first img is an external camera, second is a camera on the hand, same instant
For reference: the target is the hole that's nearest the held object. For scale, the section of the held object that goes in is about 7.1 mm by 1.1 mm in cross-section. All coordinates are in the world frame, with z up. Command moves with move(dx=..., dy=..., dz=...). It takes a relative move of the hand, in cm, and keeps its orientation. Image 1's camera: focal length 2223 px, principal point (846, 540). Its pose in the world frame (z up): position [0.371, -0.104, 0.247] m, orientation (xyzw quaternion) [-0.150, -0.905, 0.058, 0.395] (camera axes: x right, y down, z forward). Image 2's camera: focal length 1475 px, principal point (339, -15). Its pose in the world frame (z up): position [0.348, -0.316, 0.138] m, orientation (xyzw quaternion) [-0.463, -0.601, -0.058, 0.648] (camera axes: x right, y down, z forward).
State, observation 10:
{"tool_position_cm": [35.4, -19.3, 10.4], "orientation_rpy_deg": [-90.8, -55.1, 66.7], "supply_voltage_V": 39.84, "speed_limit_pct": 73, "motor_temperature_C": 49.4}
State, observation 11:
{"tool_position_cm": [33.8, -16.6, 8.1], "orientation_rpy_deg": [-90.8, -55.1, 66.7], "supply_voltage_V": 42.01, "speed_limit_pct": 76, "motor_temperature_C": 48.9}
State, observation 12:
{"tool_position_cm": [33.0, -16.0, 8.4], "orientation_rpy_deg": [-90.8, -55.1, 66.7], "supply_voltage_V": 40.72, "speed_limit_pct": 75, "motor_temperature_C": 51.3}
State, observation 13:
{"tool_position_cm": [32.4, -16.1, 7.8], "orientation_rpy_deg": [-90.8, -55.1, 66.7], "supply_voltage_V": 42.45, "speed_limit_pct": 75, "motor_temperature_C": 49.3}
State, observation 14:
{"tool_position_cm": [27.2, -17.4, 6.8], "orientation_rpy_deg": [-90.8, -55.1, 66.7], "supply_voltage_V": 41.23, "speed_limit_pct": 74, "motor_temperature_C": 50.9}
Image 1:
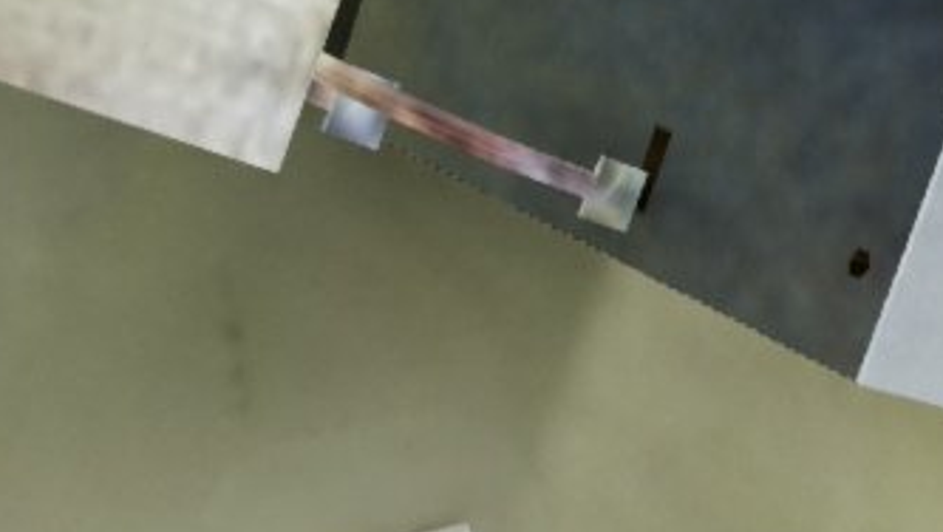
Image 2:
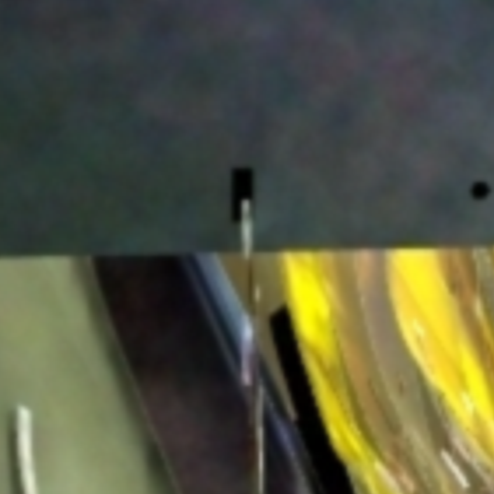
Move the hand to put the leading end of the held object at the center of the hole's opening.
move(dx=-0.2, dy=-0.3, dz=0.2)

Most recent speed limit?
74%
